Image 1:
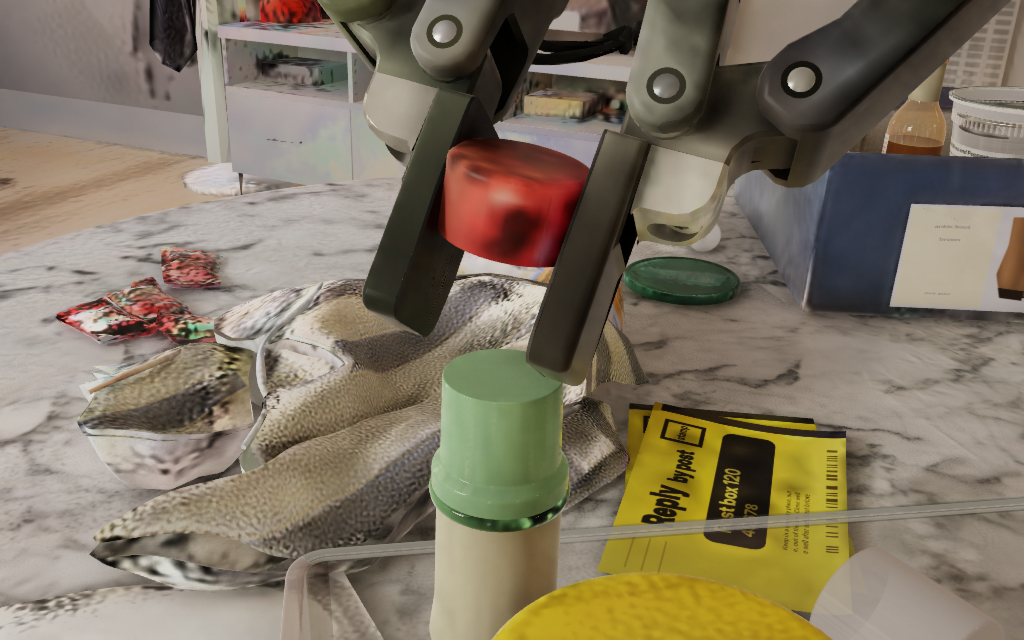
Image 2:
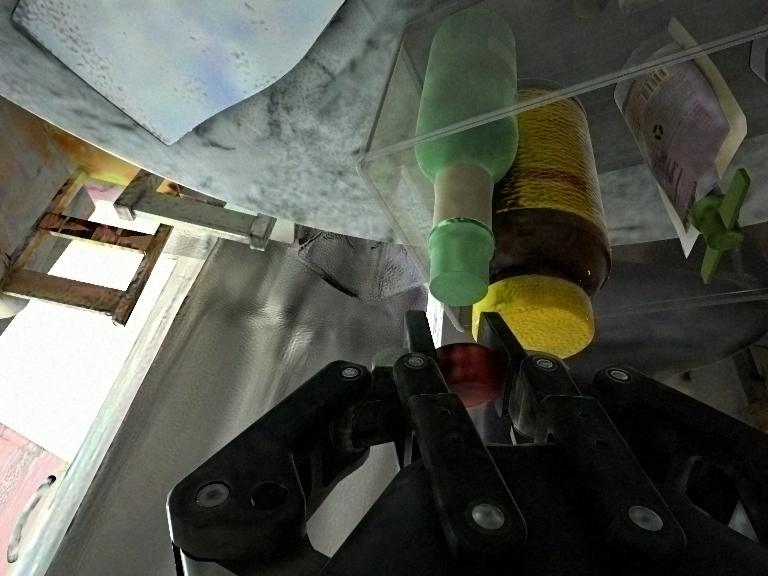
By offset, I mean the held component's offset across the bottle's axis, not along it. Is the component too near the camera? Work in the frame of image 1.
Yes
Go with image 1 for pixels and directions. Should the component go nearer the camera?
No
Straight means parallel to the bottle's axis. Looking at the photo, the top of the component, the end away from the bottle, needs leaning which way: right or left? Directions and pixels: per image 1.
left
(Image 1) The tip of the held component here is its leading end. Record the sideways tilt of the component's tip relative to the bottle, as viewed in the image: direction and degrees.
Left, 10°
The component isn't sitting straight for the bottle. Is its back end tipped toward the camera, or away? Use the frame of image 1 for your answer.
Toward
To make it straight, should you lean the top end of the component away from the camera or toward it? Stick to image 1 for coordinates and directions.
away
